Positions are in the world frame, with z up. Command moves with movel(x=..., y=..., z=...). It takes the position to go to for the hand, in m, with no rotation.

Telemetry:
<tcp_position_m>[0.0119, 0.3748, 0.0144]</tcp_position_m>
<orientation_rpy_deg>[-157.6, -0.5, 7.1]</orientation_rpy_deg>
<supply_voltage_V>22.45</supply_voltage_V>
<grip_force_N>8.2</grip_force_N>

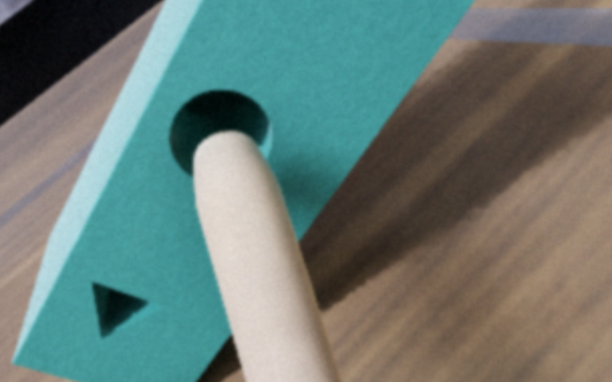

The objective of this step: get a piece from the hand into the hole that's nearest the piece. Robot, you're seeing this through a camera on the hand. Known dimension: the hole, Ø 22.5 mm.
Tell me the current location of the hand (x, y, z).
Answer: [0.0119, 0.3748, 0.0144]
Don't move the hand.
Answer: movel(x=0.0119, y=0.3748, z=0.0144)
